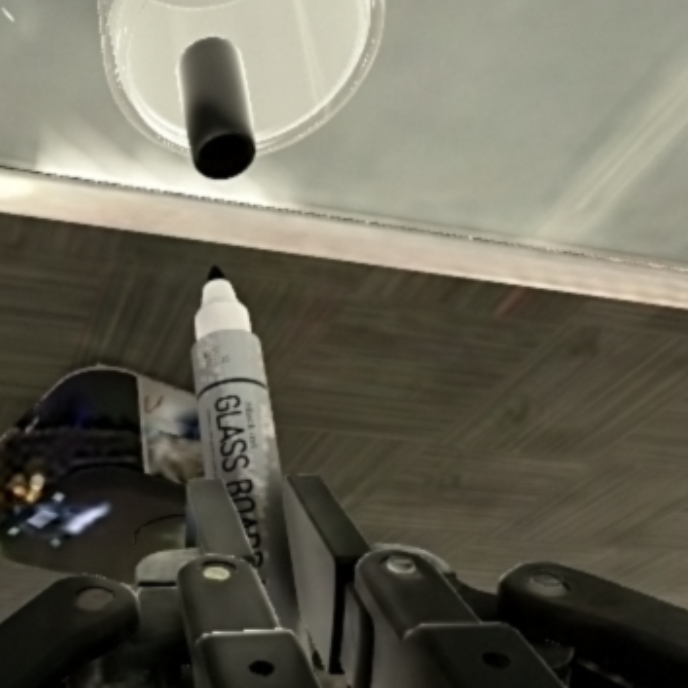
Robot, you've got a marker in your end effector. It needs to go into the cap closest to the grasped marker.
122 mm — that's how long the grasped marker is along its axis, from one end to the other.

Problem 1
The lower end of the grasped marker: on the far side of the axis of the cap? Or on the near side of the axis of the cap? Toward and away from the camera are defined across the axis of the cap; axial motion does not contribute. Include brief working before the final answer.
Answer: Leading end at [214, 267], cap at [224, 156]
Gap along the axis ≈ 30.1 mm
Pushed straight in, it lands at [201, 181]
Its miss has a component of 20.2 px to the far side
Scale that way ≈ 3.01 px/mm
Offset = 20.2 / 3.01 = 6.7 mm
So: far side

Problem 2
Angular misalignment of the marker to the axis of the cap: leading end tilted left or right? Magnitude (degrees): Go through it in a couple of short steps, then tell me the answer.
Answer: Leading end at [214, 267]
50 mm back along its center line: [239, 448]
If it were straight, that would be at [240, 442]
The difference has a component of 2.3 px left
At about 4.79 px/mm, that's 2.3 / 4.79 = 0.5 mm
Its back end leans asin(0.5 / 50) = 1° that way, so its leading end points right
So: 1° right

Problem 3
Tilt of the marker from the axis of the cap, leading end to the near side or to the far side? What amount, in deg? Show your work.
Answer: If it were straight, the marker would be seen about 48° from end-on
It's seen about 51° from end-on
Its back end leans 51 - 48 = 3° to the far side, so its leading end points to the near side
So: 3° to the near side

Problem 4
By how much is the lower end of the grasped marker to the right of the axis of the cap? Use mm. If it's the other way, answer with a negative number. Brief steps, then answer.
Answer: Leading end at [214, 267], cap at [224, 156]
Gap along the axis ≈ 30.1 mm
Pushed straight in, it lands at [201, 181]
Its miss has a component of 26.4 px left
Scale that way ≈ 3.97 px/mm
Offset = 26.4 / 3.97 = 6.6 mm
So: -6.6
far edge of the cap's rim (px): [227, 176]
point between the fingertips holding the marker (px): [251, 521]
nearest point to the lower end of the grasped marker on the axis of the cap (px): [239, 242]
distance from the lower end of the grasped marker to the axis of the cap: 9.5 mm
